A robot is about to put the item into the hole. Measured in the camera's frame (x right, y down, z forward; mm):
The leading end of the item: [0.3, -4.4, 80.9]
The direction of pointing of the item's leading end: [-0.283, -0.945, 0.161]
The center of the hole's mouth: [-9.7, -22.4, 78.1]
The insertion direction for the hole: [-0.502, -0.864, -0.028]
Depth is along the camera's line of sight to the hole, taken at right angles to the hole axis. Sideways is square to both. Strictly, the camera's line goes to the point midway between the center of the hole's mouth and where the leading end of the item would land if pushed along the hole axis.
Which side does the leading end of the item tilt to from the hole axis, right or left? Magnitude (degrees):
Right, 12.9°
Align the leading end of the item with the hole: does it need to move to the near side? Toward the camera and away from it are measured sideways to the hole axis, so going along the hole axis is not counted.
Yes
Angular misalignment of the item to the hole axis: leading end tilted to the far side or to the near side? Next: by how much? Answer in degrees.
Far side, 11.6°
